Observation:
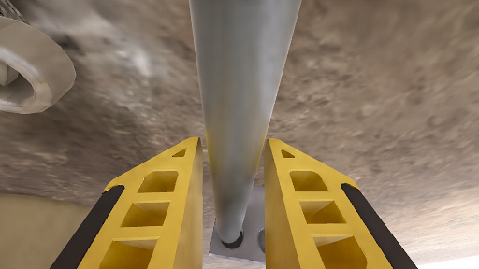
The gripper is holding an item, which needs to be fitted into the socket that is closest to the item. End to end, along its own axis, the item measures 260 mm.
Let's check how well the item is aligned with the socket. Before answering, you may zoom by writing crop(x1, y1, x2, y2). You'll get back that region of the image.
crop(170, 169, 270, 269)
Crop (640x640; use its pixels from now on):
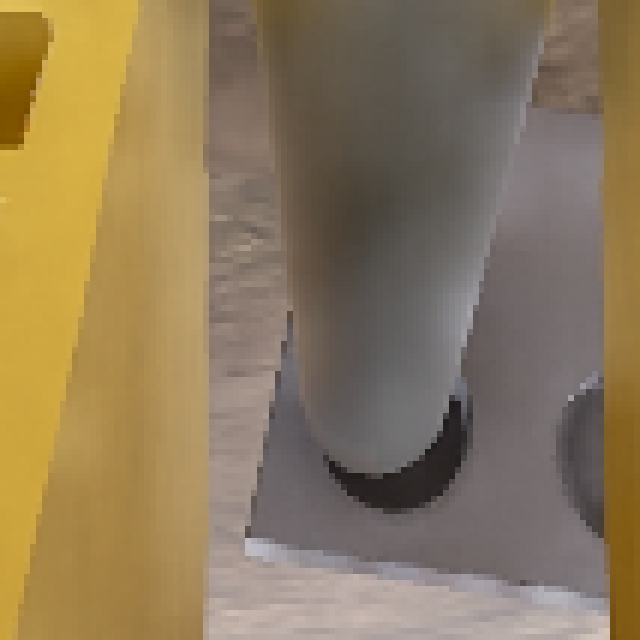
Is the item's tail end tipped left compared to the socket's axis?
Yes
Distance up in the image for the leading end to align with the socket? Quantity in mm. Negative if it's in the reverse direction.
-4.4
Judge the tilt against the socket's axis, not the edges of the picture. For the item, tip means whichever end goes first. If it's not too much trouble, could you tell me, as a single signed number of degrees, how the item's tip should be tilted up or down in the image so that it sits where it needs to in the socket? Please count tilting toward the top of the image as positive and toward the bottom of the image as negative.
-2°
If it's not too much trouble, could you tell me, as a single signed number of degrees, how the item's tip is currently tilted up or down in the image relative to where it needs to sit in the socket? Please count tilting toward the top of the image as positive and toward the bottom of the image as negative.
+2°
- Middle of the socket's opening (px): (395, 417)
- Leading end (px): (376, 385)
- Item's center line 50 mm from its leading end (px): (381, 300)
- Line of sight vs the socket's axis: 14°
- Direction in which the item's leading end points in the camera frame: [-0.06, 0.62, 0.78]
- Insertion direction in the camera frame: [-0.11, 0.64, 0.76]
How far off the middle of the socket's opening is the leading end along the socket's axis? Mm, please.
Hard to tell when looking along the axis: about 0 to 20 mm. A side view would help.
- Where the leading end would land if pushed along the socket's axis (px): (375, 388)
